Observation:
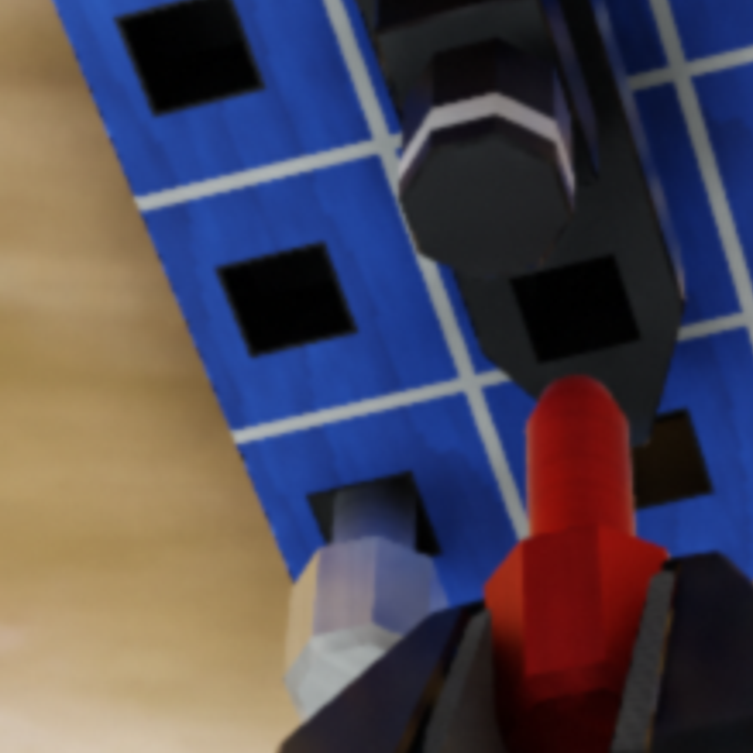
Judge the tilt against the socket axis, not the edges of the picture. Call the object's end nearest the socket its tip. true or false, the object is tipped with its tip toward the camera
true
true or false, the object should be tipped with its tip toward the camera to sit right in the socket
false
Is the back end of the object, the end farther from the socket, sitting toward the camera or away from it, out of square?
Away from it
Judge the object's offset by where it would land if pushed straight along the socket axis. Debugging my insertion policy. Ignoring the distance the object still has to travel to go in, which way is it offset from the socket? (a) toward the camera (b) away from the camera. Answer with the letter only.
a
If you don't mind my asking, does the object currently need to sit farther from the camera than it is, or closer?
farther
